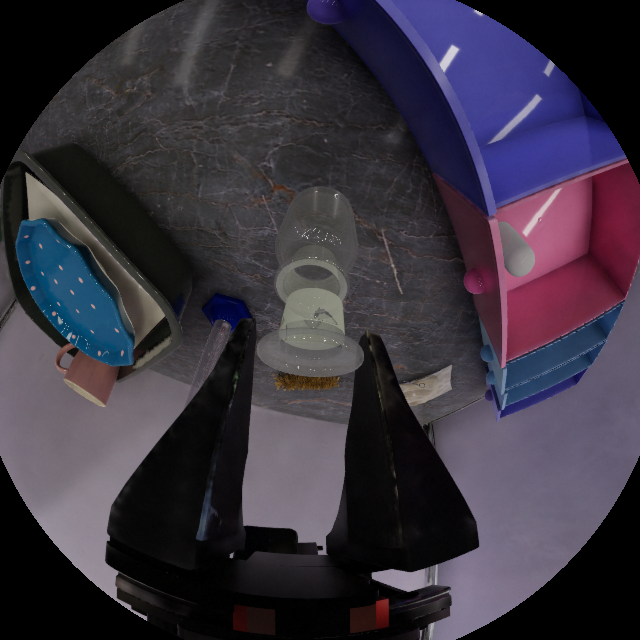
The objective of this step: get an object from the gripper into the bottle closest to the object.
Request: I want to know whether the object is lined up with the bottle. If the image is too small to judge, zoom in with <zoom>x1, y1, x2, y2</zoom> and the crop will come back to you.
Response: <zoom>250, 240, 430, 420</zoom>
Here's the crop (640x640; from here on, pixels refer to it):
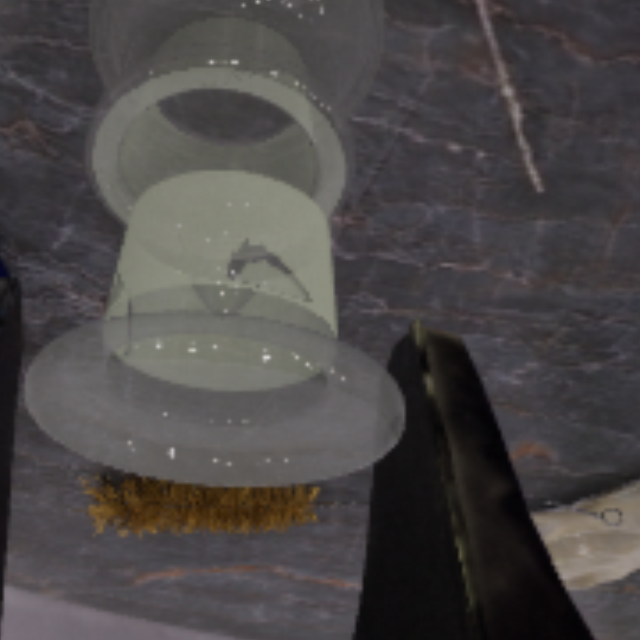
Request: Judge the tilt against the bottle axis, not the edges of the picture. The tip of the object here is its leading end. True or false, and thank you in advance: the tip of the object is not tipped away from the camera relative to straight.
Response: True
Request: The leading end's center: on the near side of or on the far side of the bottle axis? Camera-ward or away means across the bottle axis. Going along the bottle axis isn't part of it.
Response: Near side
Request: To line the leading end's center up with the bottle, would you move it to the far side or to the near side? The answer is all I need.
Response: Far side
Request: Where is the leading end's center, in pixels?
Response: [229, 231]
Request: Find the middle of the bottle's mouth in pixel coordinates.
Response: [217, 172]
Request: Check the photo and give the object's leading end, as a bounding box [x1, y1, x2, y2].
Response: [129, 169, 330, 282]
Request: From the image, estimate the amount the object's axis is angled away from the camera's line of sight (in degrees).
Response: 56.6°
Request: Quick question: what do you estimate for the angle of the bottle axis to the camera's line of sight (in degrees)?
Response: 41.4°
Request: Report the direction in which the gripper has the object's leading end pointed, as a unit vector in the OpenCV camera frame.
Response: [0.06, -0.86, 0.50]
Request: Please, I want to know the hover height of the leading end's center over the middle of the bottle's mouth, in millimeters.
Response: 12.9 mm
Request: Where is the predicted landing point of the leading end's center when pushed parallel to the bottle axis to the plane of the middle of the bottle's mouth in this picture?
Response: [236, 157]
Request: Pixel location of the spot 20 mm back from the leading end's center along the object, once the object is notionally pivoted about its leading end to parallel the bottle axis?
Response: [215, 378]
